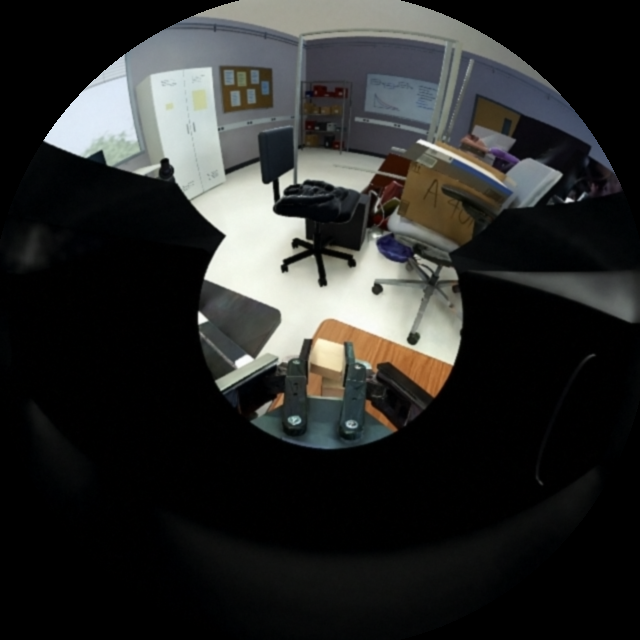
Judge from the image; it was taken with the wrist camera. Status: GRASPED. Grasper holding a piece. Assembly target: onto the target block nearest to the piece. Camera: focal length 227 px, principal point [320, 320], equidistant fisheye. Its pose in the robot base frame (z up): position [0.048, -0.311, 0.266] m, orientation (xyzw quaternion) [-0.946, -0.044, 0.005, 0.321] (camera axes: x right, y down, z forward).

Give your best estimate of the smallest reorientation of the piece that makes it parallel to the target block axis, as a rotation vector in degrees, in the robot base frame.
[10, 0, 0]

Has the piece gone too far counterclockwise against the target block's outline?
No

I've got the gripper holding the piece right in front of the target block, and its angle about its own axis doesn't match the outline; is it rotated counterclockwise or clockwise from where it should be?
It's rotated 14° clockwise from where it should be.

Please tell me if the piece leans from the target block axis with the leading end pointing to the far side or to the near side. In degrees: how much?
Near side, 10°

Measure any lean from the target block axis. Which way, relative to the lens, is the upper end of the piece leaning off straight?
Away from the lens

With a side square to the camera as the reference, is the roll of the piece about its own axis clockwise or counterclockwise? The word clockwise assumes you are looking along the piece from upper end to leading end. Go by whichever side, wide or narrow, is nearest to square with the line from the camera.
Clockwise

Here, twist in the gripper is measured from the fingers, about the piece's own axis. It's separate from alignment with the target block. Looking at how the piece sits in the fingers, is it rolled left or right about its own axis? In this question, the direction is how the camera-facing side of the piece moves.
Left

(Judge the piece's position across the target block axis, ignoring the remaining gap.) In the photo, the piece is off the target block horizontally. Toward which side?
The left side

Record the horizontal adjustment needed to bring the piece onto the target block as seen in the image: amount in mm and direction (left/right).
10.9 mm right

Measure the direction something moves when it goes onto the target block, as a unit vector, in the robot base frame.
[0.00, 0.00, -1.00]

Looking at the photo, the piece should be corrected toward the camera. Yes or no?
Yes

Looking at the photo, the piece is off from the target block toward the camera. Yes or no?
No

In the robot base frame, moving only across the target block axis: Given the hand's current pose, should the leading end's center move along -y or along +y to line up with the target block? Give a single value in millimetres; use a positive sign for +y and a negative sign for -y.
-3.8

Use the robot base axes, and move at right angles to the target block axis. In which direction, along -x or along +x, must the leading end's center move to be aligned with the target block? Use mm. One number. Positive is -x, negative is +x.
-10.6
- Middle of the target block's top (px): [338, 373]
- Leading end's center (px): [327, 363]
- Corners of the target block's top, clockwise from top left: [323, 357], [354, 359], [354, 389], [321, 387]
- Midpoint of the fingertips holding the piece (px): [327, 350]
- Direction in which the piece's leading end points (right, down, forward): [-0.03, 0.73, 0.68]
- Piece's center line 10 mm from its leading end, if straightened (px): [328, 358]
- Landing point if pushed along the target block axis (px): [327, 368]
